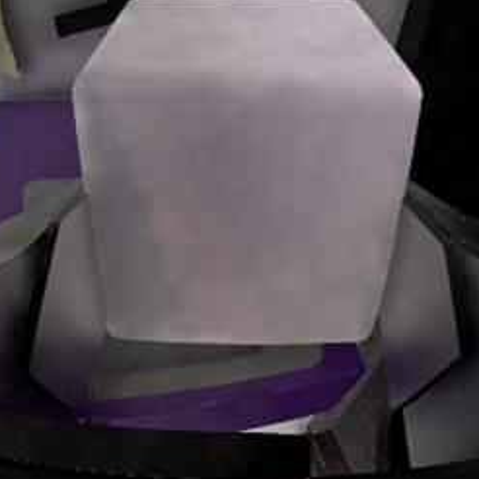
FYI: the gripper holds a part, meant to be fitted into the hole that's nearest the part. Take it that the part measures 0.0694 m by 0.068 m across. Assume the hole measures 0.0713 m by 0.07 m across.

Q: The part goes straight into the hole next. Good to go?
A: Not yet. Tilt the part's rear end 10° to the right and 13° nearer to the camera, pivoting on its leading end. Twist it 17° anticlockwise, as seen from its rear end. Move the part 23.8 mm to the left and 2.3 mm further from the camera. Then slide it straight in.
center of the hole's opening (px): (160, 269)
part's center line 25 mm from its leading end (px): (241, 197)
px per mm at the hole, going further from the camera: 2.5
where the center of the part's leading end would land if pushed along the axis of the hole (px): (230, 291)
